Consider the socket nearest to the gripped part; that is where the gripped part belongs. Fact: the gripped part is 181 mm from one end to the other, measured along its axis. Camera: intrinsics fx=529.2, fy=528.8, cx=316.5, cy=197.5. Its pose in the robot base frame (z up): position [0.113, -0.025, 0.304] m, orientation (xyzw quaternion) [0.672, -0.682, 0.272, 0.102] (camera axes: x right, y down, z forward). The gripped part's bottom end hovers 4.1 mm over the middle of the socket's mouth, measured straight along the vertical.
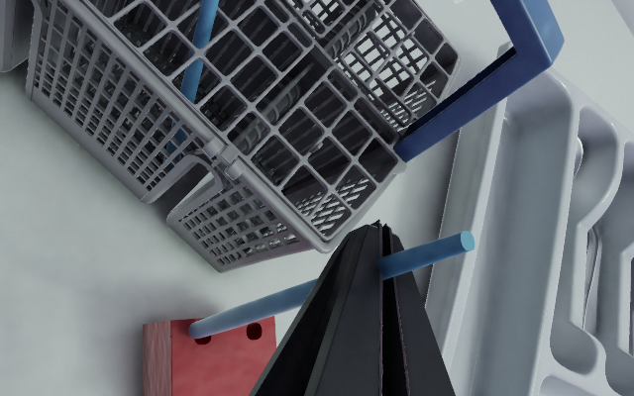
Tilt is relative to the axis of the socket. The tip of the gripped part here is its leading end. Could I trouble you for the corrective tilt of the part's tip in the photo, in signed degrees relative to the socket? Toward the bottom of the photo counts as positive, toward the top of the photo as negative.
-4°
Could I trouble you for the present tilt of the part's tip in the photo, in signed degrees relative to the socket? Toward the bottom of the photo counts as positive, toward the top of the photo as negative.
+4°
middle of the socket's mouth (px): (202, 335)
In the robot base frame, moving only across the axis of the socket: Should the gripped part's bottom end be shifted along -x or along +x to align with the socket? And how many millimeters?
-x, 3 mm
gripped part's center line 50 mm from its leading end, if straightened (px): (238, 327)
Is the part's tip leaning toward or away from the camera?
It's leaning away from the camera.
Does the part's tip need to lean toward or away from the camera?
It needs to lean toward the camera.
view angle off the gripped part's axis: 15 deg
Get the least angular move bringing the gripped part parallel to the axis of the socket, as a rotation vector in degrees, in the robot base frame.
[4, -4, 0]
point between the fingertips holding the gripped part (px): (370, 227)
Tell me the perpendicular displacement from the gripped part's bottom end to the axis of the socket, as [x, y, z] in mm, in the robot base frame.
[-2.5, -4.2, 0.0]
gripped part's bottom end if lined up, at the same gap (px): (205, 335)
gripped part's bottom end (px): (196, 330)
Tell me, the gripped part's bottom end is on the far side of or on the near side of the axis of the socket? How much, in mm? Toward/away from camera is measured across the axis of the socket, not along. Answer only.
near side, 4 mm
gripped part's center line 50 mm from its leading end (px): (229, 319)
